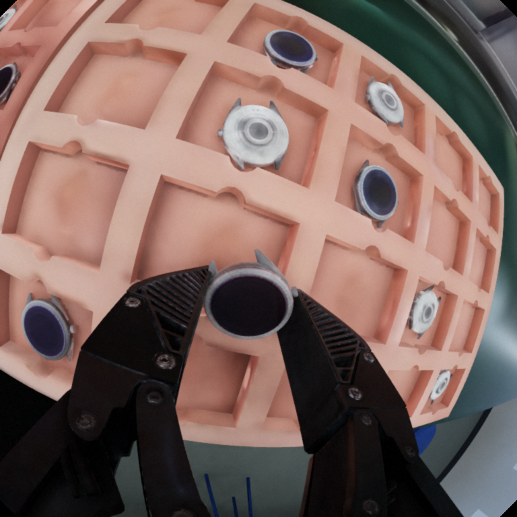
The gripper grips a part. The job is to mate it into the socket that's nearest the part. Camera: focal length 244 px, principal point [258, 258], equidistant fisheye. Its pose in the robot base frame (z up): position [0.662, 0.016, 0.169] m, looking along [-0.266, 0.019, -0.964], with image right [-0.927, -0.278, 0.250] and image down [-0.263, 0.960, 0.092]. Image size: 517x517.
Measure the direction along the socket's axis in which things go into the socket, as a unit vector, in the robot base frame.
[0.00, 0.00, -1.00]
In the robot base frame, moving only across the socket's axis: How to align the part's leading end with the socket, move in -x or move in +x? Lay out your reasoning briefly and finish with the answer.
Move right ≈ -14.3 mm, along [-0.96, -0.29, 0.00]
Move down in the image ≈ -21.2 mm, along [-0.29, 0.96, 0.00]
x: -14.3 × -0.96 + -21.2 × -0.29 = 19.9 mm
=> +x
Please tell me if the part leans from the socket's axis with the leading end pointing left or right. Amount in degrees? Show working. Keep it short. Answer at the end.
Leading end at [248, 296]
10 mm back along its center line: [248, 308]
If it were straight, that would be at [253, 301]
The difference has a component of 4.5 px left
At about 2.14 px/mm, that's 4.5 / 2.14 = 2.1 mm
Its back end leans asin(2.1 / 10) = 12° that way, so its leading end points right
=> Right, 12 degrees
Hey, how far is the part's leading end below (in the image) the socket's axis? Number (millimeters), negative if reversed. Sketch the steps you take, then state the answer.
Leading end at [248, 296], socket at [216, 252]
Gap along the axis ≈ 12.7 mm
Pushed straight in, it lands at [243, 290]
Its miss has a component of 39.4 px down in the image
Scale that way ≈ 1.86 px/mm
Offset = 39.4 / 1.86 = 21.2 mm
=> 21.2
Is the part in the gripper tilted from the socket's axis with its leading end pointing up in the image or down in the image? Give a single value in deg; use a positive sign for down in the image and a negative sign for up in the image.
-19
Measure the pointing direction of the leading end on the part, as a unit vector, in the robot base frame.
[-0.11, -0.37, -0.92]
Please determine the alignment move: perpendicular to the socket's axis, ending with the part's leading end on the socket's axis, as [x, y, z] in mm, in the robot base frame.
[19.8, -16.2, 0.0]
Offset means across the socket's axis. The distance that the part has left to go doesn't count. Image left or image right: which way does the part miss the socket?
Image right
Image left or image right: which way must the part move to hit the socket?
Image left
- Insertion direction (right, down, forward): [-0.25, -0.09, 0.96]
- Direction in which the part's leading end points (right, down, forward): [-0.03, -0.42, 0.91]
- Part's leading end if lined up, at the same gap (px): [218, 254]
